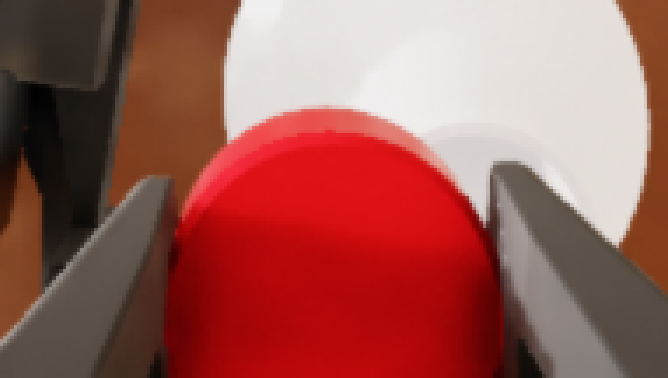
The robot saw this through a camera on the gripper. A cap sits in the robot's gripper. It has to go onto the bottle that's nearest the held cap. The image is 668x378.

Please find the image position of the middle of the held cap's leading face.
(328, 267)
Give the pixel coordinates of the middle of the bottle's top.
(478, 244)
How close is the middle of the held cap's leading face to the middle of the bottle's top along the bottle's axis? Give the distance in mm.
6.0 mm
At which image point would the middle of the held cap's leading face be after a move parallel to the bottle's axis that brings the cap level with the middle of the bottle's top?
(330, 249)
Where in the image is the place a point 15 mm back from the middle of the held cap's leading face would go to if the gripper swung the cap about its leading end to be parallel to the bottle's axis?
(323, 322)
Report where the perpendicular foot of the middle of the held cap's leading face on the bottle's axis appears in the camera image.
(484, 262)
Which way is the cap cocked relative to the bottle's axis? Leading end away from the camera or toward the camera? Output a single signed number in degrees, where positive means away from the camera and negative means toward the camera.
2
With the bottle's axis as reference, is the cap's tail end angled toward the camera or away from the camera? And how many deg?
Toward, 2°
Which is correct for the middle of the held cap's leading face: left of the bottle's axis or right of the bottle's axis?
Left
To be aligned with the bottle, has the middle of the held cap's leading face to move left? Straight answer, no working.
No
